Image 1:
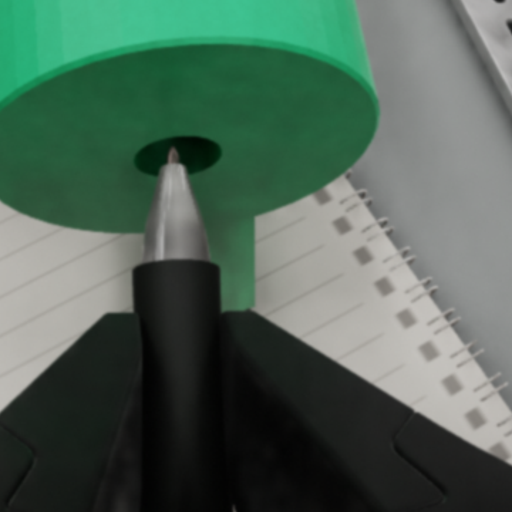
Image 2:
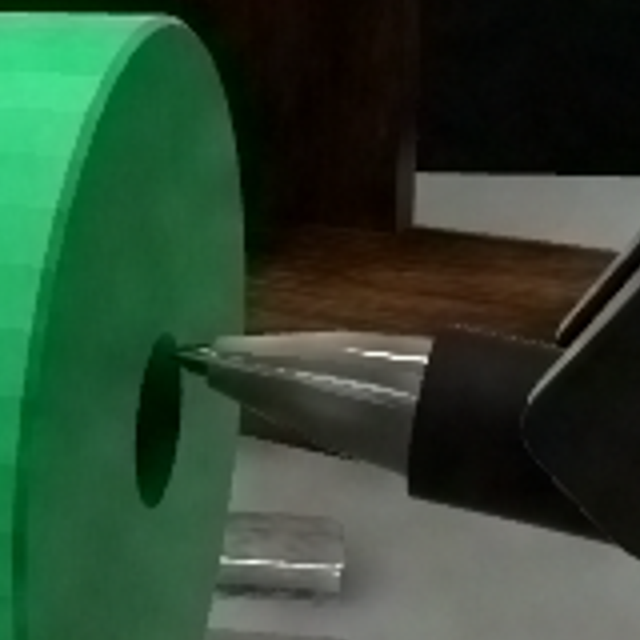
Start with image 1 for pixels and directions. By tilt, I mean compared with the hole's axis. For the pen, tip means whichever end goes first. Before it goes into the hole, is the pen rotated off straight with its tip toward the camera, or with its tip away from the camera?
It's rotated with its tip toward the camera.

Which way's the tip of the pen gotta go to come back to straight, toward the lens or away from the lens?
Away

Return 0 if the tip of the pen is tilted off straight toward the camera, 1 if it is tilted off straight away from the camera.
0

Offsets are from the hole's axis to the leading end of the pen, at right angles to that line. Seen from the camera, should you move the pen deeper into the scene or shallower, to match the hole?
Deeper

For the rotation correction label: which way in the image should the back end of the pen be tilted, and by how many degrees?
Right, 5°
